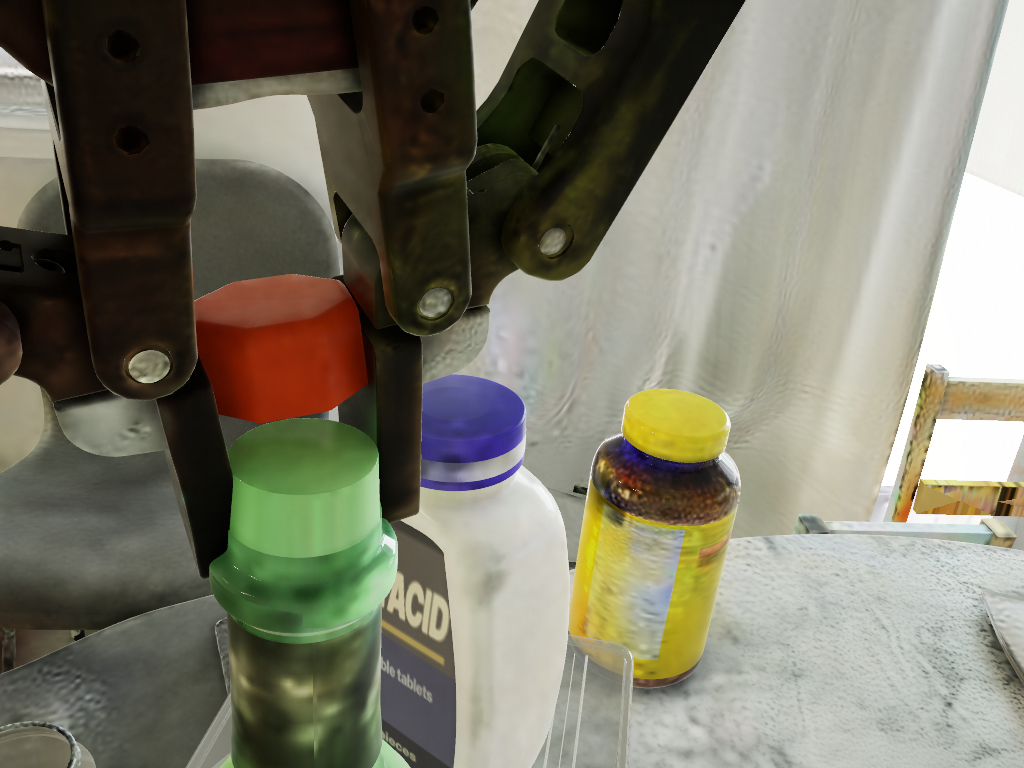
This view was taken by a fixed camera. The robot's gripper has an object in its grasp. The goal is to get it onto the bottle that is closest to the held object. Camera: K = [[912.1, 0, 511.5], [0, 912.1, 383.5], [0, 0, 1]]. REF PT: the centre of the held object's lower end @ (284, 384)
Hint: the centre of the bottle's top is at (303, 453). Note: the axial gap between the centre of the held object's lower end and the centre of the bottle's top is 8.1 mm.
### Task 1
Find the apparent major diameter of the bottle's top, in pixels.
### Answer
154 px

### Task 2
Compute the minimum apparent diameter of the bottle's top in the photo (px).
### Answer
77 px

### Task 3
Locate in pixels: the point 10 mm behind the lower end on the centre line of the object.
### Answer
(274, 321)

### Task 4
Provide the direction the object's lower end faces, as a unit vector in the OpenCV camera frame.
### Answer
[0.04, 0.90, 0.44]

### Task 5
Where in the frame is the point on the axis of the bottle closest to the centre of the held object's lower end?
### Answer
(302, 404)

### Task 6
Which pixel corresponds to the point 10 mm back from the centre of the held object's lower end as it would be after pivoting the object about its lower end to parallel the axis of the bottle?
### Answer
(283, 322)

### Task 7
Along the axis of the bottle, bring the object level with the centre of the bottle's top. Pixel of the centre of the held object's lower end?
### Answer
(286, 431)

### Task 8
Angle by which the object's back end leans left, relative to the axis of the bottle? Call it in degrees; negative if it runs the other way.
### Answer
7

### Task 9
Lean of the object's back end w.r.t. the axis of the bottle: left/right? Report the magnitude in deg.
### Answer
left, 7°

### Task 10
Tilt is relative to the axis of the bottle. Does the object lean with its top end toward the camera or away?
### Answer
away

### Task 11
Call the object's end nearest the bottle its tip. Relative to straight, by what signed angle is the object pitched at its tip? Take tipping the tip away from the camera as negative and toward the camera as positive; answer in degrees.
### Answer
+2°

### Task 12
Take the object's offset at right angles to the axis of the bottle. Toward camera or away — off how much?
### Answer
6.6 mm away from the camera.

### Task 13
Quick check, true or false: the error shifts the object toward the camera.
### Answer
False
